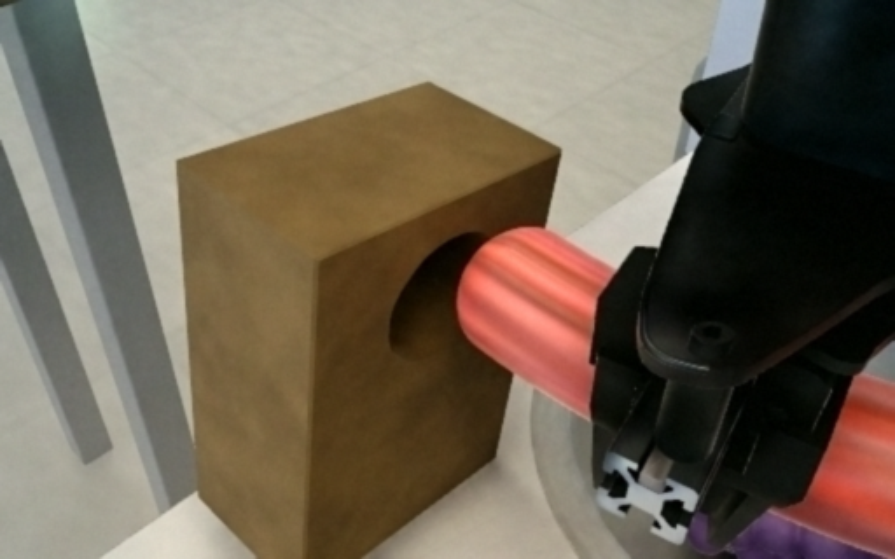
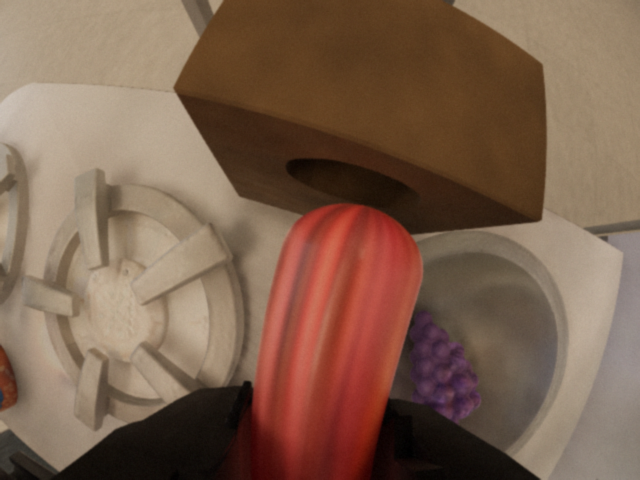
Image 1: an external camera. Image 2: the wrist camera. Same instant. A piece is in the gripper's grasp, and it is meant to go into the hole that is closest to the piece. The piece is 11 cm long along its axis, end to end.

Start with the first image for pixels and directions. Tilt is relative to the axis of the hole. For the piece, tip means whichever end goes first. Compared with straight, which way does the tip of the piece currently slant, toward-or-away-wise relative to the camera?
Toward the camera
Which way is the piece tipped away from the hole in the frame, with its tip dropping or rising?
dropping
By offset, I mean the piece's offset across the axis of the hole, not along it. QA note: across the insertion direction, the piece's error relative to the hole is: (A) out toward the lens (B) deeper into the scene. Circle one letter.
A
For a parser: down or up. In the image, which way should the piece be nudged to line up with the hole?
down
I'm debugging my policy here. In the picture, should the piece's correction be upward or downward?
Downward
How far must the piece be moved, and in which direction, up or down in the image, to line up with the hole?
6.2 mm down
